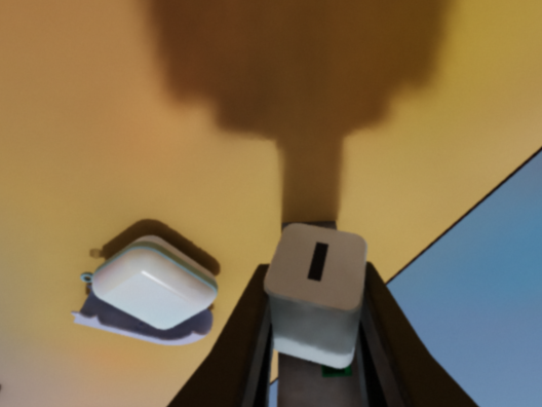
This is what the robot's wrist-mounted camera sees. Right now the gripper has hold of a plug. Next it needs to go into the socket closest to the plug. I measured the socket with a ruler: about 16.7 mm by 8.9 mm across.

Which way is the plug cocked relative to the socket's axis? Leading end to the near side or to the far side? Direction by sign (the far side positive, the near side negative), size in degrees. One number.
+1

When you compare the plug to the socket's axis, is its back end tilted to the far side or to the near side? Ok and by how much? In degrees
1° to the near side

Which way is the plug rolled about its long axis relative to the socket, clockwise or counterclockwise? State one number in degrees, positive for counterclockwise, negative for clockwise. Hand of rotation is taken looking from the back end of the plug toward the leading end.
-17

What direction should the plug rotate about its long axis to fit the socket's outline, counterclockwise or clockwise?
counterclockwise

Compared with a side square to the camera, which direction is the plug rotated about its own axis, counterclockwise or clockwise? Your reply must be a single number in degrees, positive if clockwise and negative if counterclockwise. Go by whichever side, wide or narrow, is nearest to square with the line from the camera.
+9

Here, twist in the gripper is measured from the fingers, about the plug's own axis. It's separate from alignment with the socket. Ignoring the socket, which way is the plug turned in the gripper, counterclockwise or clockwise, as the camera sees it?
It's turned clockwise in the gripper.
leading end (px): (315, 343)
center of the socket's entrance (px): (333, 346)
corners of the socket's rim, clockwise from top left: (319, 322), (342, 321), (350, 373), (323, 374)
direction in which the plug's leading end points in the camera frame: [0.00, 0.86, 0.51]
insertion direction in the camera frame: [0.00, 0.87, 0.50]
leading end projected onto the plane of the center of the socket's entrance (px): (314, 345)
